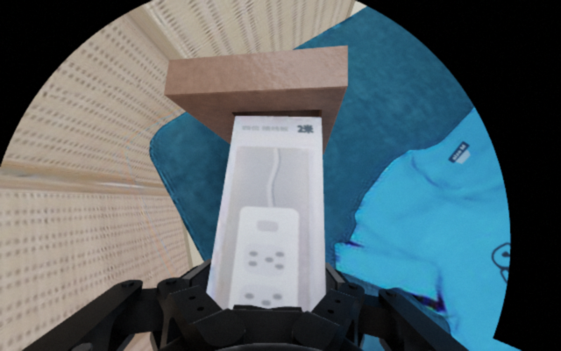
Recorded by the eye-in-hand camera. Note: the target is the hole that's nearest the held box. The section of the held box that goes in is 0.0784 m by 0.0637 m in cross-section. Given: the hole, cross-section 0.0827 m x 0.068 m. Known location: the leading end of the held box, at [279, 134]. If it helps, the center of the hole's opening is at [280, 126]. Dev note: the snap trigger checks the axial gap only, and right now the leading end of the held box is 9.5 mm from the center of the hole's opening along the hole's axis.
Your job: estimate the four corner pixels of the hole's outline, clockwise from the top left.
[231, 112], [322, 109], [317, 138], [253, 138]
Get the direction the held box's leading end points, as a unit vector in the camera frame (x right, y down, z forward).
[0.06, -0.95, 0.32]
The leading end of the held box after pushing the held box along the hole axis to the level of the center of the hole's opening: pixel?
[280, 126]
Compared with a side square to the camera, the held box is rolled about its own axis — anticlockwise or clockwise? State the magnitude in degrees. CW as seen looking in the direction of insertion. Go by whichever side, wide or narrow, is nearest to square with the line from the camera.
5° anticlockwise
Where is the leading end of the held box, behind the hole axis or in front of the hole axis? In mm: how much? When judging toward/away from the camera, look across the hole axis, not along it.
Hard to tell from this view: somewhere between 10.0 mm in front and 2.0 mm behind. I'd look again from closer, or from another side.
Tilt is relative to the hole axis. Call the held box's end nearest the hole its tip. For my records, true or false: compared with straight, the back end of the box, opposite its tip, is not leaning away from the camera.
True
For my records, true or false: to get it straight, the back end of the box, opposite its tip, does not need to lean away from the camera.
False
